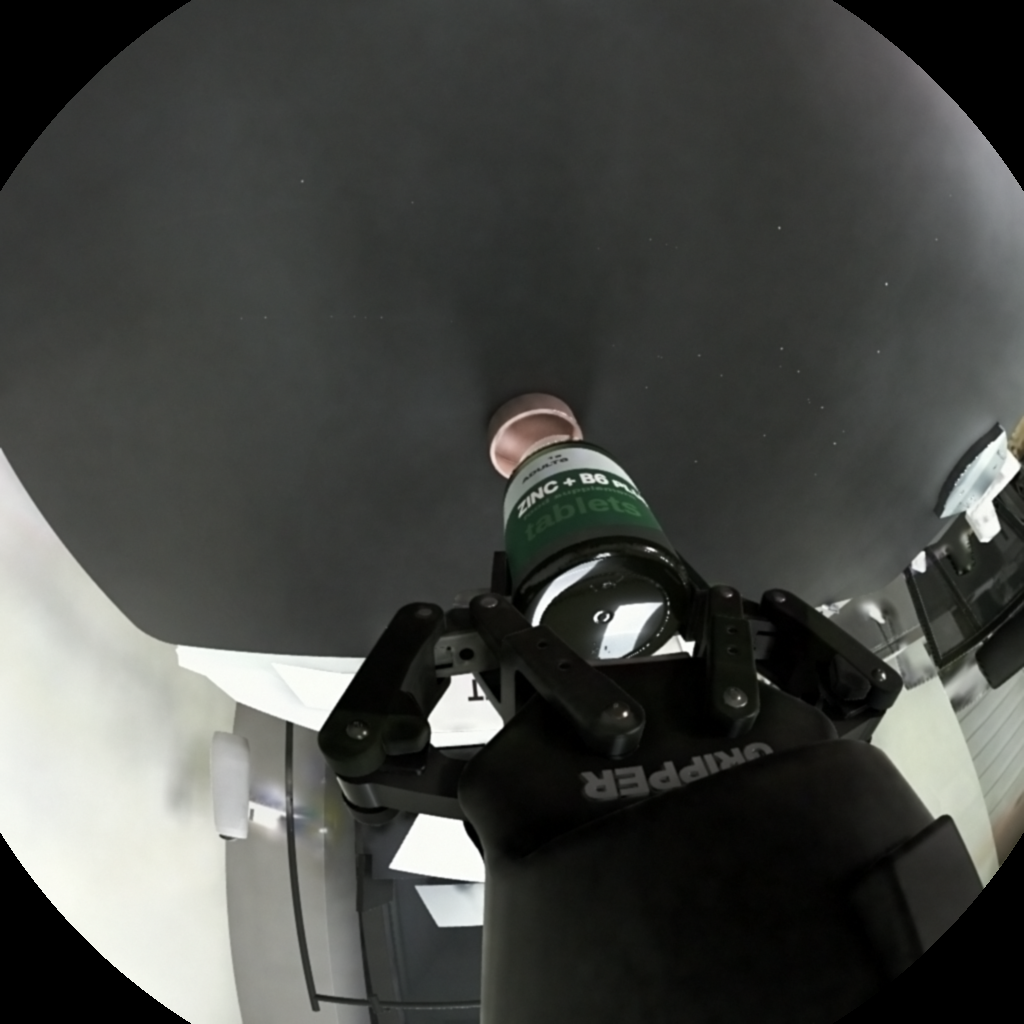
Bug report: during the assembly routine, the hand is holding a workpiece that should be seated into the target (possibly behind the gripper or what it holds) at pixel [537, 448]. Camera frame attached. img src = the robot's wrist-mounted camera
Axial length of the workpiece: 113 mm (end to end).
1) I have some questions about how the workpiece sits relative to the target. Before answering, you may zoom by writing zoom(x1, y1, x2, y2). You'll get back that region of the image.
zoom(370, 370, 750, 750)
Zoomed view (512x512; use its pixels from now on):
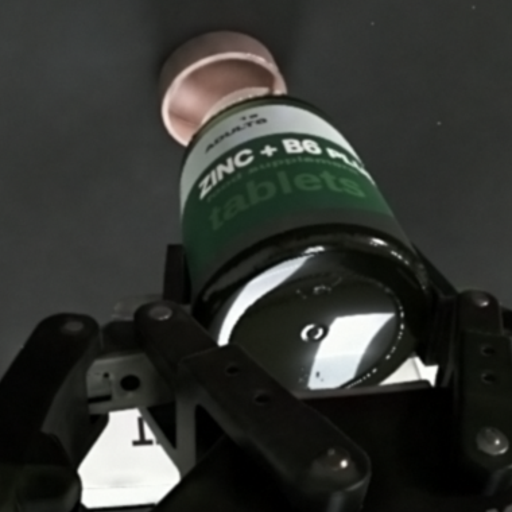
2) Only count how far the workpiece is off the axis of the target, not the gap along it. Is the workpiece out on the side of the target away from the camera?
Yes
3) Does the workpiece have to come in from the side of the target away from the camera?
Yes
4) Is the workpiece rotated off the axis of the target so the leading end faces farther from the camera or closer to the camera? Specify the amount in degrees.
17° farther
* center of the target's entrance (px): (225, 106)
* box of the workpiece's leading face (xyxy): [197, 87, 311, 191]
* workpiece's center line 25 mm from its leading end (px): (264, 170)
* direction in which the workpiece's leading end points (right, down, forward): [-0.04, -0.51, 0.86]
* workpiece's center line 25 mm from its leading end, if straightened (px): (268, 185)
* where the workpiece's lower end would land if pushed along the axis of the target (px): (247, 118)
